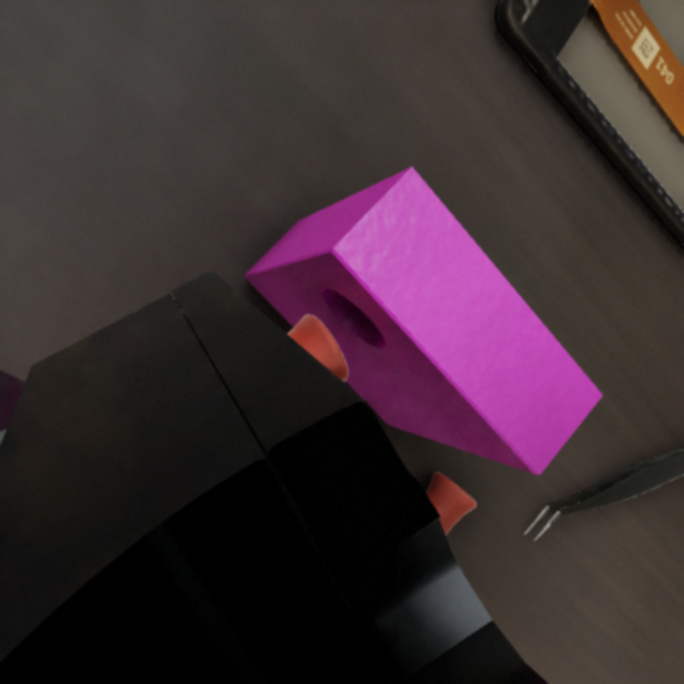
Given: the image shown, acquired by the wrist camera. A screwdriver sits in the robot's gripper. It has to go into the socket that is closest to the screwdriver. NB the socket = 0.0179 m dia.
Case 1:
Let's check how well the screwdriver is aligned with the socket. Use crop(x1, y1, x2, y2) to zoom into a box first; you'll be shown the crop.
crop(250, 260, 400, 410)
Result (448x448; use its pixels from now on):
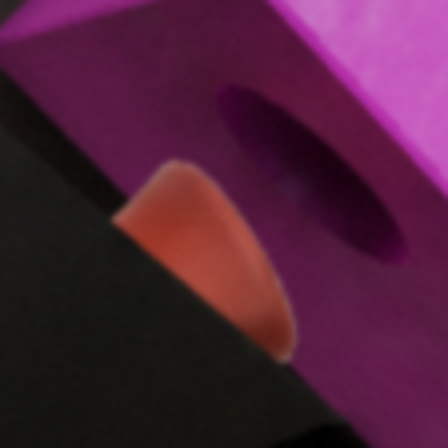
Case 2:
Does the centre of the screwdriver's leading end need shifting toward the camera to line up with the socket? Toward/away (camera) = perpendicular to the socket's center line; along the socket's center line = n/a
Yes
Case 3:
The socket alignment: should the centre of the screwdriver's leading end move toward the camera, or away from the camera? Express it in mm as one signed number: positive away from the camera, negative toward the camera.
-3.5
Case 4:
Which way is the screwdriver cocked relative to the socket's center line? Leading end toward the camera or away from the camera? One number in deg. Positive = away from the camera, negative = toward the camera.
2
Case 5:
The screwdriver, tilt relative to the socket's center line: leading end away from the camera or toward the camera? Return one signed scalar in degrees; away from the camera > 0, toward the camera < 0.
2
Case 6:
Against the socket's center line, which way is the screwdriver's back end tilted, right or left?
Left
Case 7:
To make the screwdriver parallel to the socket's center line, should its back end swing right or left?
Right
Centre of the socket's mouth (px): (310, 175)
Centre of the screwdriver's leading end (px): (236, 256)
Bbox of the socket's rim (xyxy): [215, 82, 407, 264]
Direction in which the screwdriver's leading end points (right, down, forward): [0.83, -0.50, 0.24]
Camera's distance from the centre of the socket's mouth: 14.7 cm
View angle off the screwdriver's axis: 77 degrees
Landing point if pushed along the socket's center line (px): (302, 185)
